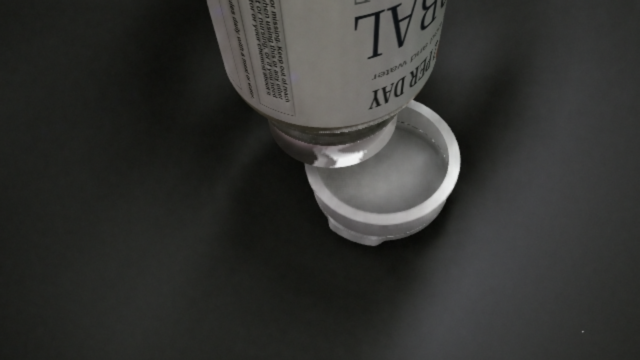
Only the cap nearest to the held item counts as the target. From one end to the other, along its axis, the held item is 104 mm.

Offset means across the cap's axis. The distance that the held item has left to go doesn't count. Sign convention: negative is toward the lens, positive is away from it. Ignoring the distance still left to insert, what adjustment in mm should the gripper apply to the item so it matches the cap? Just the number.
-12

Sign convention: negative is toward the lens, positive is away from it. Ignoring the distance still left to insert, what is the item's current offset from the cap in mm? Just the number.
12

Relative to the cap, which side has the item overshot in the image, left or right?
Left

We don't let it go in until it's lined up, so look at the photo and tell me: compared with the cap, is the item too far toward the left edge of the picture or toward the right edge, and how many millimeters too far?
Toward the left edge, 13 mm

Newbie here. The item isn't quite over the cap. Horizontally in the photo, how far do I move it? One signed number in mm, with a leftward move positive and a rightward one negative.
-13 mm
